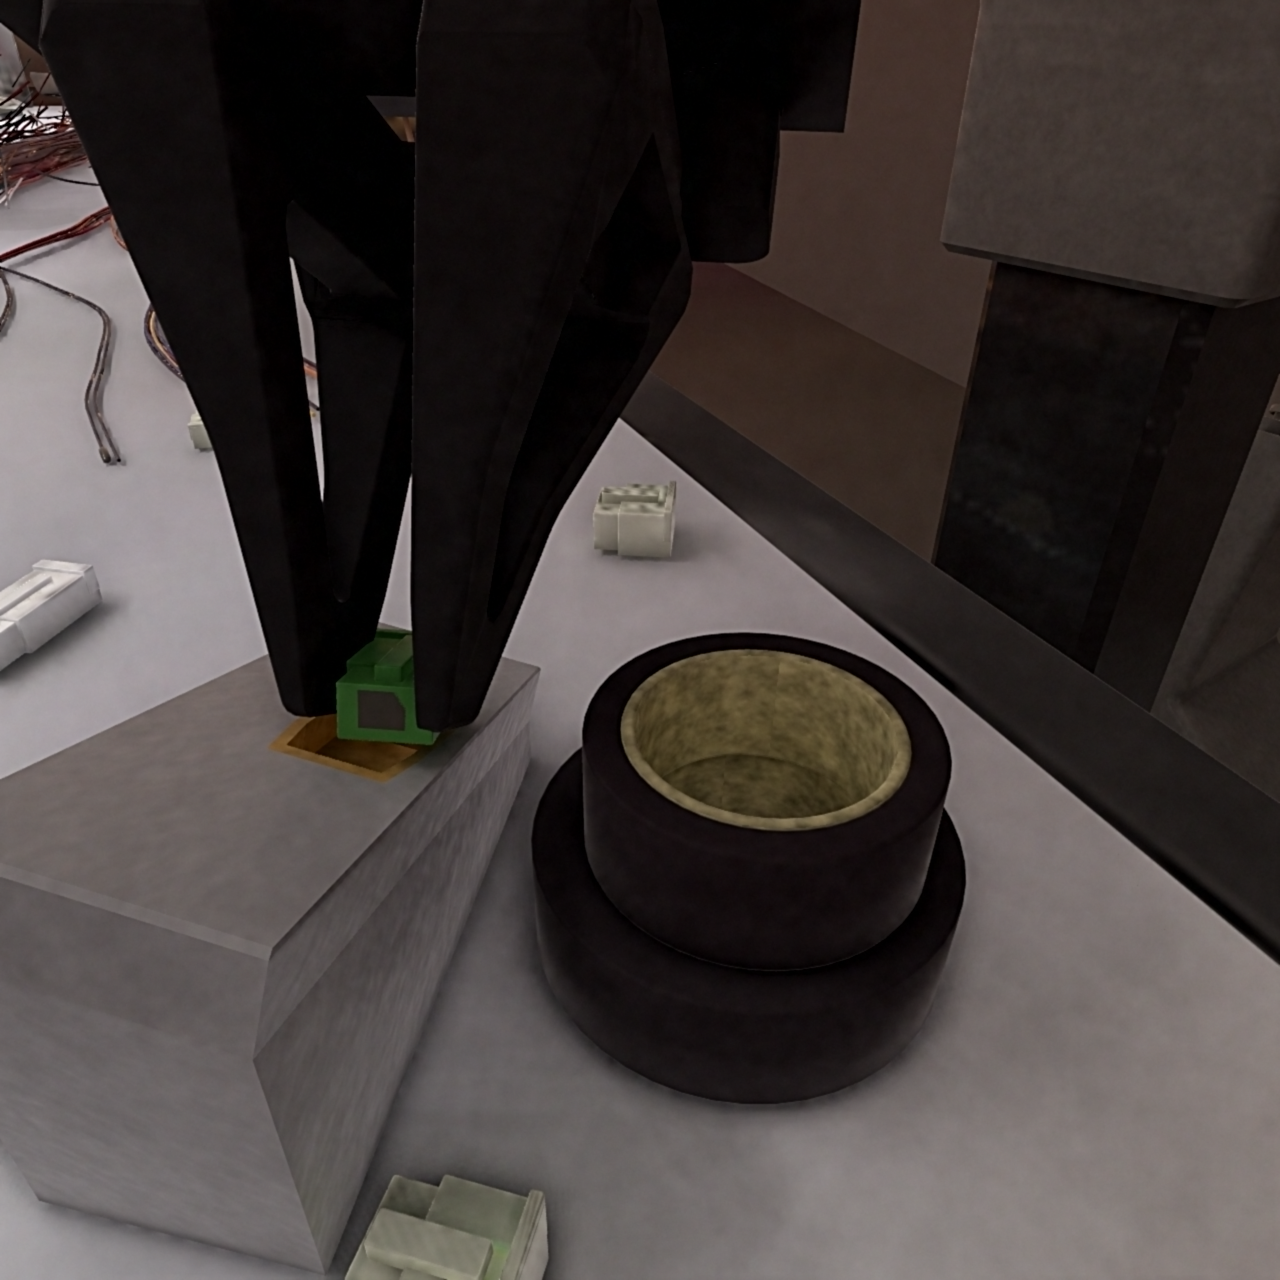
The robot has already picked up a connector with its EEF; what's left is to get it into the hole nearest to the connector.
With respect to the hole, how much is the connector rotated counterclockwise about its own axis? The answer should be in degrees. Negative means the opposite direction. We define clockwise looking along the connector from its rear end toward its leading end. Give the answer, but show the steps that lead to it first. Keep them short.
Across its leading end, its midline runs from (355, 714) to (458, 721)
Matched to the hole, that would run from (357, 712) to (456, 723)
So it's rolled about 7° counterclockwise
Final answer: 7
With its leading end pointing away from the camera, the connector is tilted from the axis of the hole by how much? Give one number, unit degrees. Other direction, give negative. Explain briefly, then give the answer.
If it were straight, the connector would be seen about 68° from end-on
It's seen about 70° from end-on
Its rear end leans 70 - 68 = 2° farther from the camera, so its leading end points closer to the camera
Final answer: -2
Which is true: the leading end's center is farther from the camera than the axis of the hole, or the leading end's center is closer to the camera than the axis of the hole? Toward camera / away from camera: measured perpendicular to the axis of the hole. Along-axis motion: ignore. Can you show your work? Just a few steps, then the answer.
Leading end at (407, 717), hole at (370, 730)
Gap along the axis ≈ 2.3 mm
Pushed straight in, it lands at (404, 733)
Its miss has a component of 2.1 px farther from the camera
Scale that way ≈ 2.96 px/mm
Offset = 2.1 / 2.96 = 0.7 mm
Final answer: Farther
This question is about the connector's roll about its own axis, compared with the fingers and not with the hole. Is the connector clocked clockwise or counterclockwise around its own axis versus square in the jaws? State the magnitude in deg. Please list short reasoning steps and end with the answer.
Across its leading end, its midline runs from (355, 714) to (458, 721)
Square in the fingers, that would run from (358, 711) to (456, 723)
So it's rolled about 8° counterclockwise
Final answer: Counterclockwise, 8°
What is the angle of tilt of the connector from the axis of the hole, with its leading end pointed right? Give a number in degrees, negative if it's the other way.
10
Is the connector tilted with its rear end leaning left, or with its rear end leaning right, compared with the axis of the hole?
Left
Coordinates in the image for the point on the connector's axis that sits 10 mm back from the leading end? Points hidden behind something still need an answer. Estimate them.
(406, 646)
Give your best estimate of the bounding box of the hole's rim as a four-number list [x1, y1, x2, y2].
[286, 693, 448, 771]
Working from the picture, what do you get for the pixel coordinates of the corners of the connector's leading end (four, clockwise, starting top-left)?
(378, 690), (473, 696), (440, 750), (328, 742)
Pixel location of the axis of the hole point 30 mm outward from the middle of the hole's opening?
(409, 514)
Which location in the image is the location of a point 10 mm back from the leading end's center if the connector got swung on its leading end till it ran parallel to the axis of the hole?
(420, 649)
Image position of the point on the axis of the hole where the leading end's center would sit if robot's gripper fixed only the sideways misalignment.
(373, 714)
